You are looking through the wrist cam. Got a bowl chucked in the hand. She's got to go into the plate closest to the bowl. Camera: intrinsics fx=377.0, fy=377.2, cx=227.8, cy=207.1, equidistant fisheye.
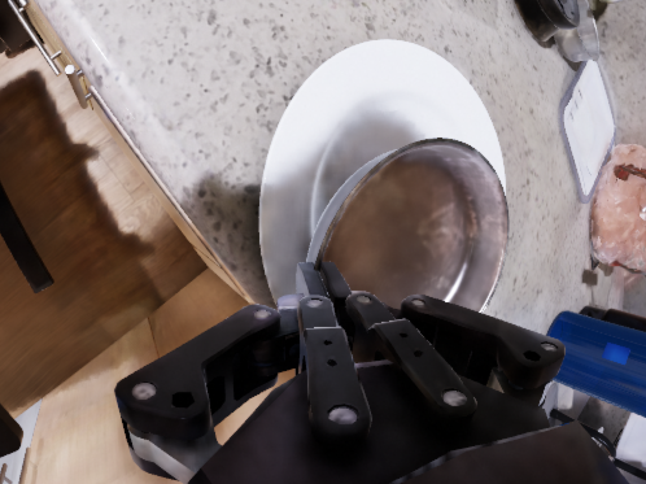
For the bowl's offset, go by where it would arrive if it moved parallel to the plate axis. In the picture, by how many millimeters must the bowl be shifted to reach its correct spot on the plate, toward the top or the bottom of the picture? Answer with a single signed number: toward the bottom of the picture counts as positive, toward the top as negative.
-27.5 mm

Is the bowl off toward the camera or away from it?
toward

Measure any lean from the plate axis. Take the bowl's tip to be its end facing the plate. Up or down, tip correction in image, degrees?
Down 10°

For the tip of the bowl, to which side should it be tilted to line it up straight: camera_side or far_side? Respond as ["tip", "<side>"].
["tip", "camera_side"]
